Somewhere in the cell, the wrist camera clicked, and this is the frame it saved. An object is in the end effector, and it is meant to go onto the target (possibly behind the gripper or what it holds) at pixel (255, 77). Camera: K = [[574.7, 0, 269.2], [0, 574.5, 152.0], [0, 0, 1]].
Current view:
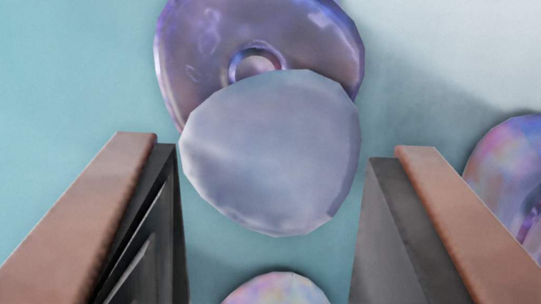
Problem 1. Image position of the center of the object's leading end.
[274, 152]
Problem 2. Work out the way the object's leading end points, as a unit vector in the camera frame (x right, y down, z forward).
[-0.02, -0.38, 0.93]
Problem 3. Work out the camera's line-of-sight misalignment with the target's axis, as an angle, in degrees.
16 degrees
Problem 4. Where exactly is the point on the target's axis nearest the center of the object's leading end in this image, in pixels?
[255, 82]
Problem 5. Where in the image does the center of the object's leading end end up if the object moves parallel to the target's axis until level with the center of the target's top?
[274, 145]
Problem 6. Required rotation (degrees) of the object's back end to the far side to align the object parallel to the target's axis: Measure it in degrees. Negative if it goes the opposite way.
2
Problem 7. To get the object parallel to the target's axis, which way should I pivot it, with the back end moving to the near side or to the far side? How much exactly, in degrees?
Far side, 2 degrees
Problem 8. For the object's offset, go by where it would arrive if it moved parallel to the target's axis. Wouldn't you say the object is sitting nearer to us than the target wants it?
No
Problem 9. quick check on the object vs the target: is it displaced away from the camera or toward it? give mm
away from the camera, 8.2 mm
